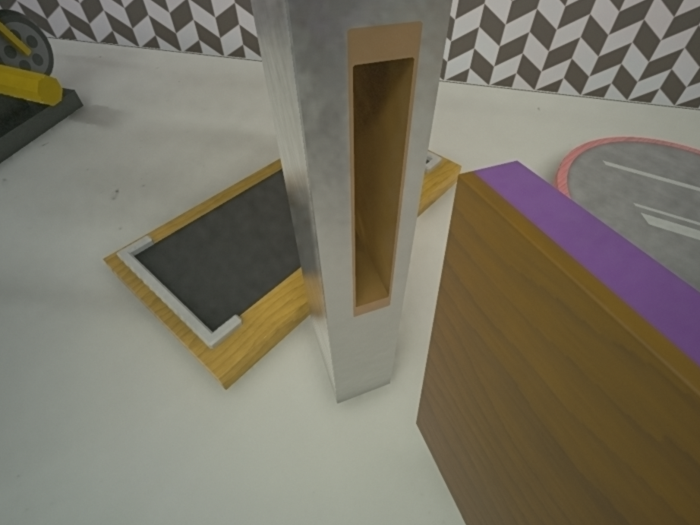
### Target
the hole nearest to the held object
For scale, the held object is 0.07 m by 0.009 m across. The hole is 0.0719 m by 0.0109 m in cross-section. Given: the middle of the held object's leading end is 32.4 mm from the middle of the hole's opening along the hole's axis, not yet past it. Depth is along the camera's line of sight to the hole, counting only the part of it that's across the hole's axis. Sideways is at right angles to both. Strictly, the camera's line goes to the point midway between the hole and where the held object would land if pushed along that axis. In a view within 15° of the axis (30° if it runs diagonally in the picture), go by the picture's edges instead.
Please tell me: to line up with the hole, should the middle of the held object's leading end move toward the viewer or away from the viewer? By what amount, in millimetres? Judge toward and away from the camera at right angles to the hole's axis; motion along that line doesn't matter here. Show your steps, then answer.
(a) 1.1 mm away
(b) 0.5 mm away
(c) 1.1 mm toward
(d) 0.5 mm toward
Leading end at (450, 332), hole at (376, 218)
Gap along the axis ≈ 32.4 mm
Pushed straight in, it lands at (384, 217)
Its miss has a component of 2.9 px away from the viewer
Scale that way ≈ 2.75 px/mm
Offset = 2.9 / 2.75 = 1.1 mm
Answer: c
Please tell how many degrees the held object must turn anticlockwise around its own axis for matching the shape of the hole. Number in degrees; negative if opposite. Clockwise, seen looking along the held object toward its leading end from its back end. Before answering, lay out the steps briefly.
Across its leading end, its midline runs from (429, 340) to (470, 324)
Matched to the hole, that would run from (428, 340) to (470, 324)
So it's rolled about 1° clockwise
Answer: 1
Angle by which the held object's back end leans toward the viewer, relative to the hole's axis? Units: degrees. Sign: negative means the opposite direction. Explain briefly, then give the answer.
If it were straight, the held object would be seen about 69° from end-on
It's seen about 63° from end-on
Its back end leans 69 - 63 = 6° toward the viewer, so its leading end points away from the viewer
Answer: 6
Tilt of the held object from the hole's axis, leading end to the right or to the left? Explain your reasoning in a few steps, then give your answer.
Leading end at (450, 332)
30 mm back along its center line: (567, 505)
If it were straight, that would be at (553, 513)
The difference has a component of 14.4 px to the right
At about 7.34 px/mm, that's 14.4 / 7.34 = 2.0 mm
Its back end leans asin(2.0 / 30) = 4° that way, so its leading end points to the left
Answer: left
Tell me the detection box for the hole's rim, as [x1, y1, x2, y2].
[352, 56, 414, 307]
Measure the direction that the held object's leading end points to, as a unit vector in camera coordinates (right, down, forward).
[-0.39, -0.63, 0.68]
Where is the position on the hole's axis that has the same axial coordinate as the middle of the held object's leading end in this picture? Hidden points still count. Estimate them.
(441, 335)
